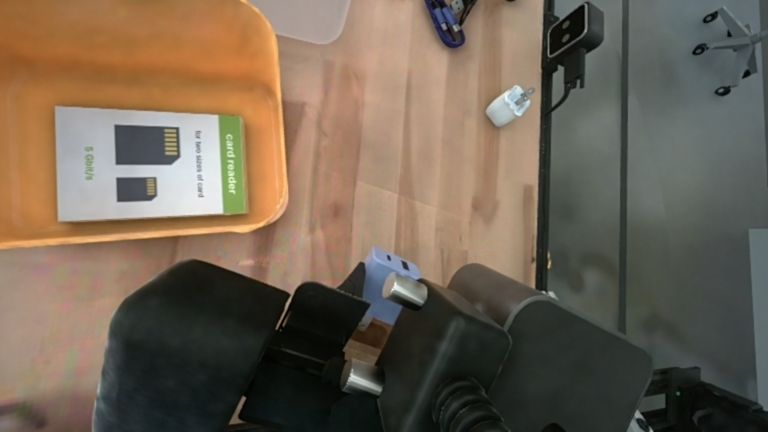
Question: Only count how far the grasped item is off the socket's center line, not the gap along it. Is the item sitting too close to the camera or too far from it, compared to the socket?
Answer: Too far

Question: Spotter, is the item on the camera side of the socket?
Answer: No

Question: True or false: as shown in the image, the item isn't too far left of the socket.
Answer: False

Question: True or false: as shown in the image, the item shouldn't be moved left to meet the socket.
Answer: True
